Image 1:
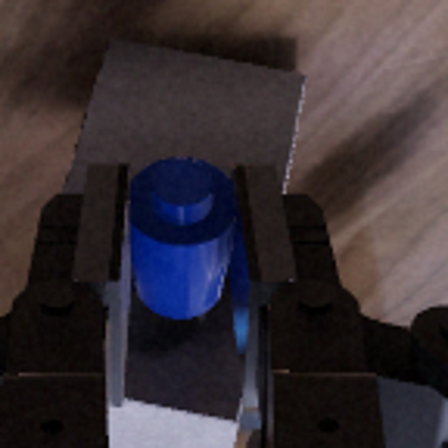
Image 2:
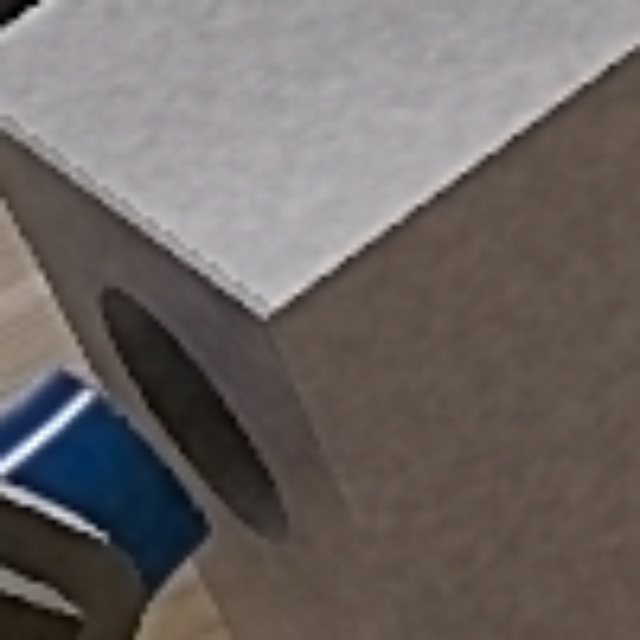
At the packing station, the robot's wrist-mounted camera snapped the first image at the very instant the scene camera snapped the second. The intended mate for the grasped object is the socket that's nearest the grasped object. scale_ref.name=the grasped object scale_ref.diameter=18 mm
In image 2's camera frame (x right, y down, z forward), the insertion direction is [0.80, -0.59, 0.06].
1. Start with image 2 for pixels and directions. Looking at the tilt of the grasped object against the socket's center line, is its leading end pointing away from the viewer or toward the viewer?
Toward
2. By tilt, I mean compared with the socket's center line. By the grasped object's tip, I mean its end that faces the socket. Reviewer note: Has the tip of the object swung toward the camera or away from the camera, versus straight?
The tip has swung 3° toward the camera.
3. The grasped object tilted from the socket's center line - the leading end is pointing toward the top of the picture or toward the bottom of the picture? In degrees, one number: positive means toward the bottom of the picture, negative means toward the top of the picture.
-7
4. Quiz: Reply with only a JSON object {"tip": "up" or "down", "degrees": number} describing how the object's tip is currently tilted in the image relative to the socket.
{"tip": "up", "degrees": 7}
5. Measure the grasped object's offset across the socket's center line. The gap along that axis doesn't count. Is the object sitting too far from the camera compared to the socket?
Yes
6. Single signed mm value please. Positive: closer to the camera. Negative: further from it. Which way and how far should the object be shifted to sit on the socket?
5
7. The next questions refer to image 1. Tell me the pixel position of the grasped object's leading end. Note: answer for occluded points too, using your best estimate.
(179, 282)
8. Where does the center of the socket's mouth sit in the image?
(150, 300)
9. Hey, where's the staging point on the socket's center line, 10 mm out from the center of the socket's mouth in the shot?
(150, 274)
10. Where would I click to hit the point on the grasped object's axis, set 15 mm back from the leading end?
(180, 231)
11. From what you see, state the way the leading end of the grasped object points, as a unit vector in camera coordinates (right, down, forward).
[-0.01, 0.59, 0.81]
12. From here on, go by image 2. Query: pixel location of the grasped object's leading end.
(135, 449)
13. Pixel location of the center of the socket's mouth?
(193, 417)
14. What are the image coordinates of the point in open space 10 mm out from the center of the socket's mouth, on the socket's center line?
(67, 509)
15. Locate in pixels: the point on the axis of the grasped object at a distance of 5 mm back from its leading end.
(80, 500)
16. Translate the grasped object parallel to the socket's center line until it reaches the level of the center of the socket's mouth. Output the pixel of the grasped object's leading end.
(174, 420)
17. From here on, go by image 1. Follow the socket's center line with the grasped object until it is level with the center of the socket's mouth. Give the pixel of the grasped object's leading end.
(179, 290)
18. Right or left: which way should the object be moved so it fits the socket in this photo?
left
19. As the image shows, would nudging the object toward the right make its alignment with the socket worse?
Yes
